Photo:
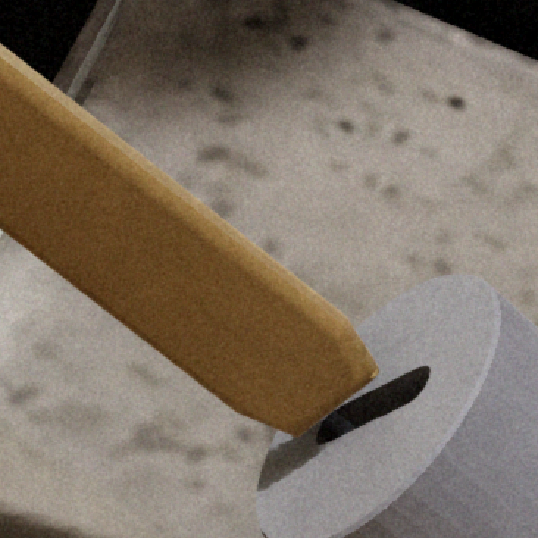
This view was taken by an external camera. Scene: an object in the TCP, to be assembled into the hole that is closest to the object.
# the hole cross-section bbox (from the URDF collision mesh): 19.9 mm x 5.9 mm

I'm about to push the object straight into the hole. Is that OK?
No. Turn the object 16 degrees clockwise, as seen from its tail end. Shift the object 2.3 mm toward the top of the picture and 1.2 mm nearer to the camera. Then push it straight in.
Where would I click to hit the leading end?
[339, 403]
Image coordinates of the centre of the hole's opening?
[371, 405]
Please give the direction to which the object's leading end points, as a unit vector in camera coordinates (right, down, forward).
[0.68, 0.61, 0.42]
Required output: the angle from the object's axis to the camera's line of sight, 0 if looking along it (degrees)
66 degrees
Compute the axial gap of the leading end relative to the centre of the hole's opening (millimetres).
2.9 mm
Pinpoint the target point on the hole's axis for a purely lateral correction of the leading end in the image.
[354, 391]
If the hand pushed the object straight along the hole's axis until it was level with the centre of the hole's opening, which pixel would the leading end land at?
[356, 417]
